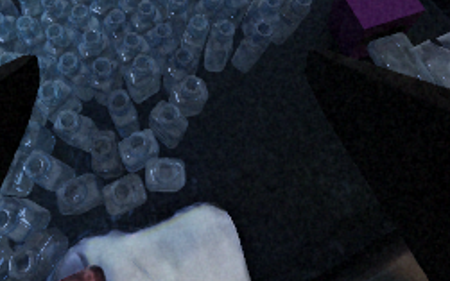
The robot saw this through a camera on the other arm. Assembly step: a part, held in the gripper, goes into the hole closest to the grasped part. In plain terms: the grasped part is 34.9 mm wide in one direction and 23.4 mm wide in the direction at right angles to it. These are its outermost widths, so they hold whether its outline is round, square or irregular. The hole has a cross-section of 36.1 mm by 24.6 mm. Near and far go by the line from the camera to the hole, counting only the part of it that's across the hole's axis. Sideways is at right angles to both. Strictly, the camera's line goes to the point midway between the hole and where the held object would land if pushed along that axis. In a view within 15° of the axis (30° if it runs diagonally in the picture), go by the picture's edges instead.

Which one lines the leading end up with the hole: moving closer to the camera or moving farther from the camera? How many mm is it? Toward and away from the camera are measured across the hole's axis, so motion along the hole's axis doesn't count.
Unclear from this view: probably between 8.0 mm closer and 22.0 mm farther. A closer look or another angle would help.

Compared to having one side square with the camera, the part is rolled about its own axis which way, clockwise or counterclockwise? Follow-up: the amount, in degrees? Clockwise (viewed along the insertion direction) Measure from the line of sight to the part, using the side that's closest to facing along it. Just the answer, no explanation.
Clockwise, 19 deg

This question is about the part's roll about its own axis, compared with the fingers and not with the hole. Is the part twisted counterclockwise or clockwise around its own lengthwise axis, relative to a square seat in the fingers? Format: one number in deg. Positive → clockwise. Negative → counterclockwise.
-25

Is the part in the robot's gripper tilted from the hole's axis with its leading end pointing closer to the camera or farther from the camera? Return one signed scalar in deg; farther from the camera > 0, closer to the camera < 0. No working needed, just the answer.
1

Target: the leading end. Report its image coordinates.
(384, 39)

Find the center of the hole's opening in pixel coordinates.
(383, 35)

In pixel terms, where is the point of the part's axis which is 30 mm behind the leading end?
(401, 67)

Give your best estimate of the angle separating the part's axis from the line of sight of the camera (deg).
76 deg

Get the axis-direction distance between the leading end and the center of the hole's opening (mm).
3.8 mm
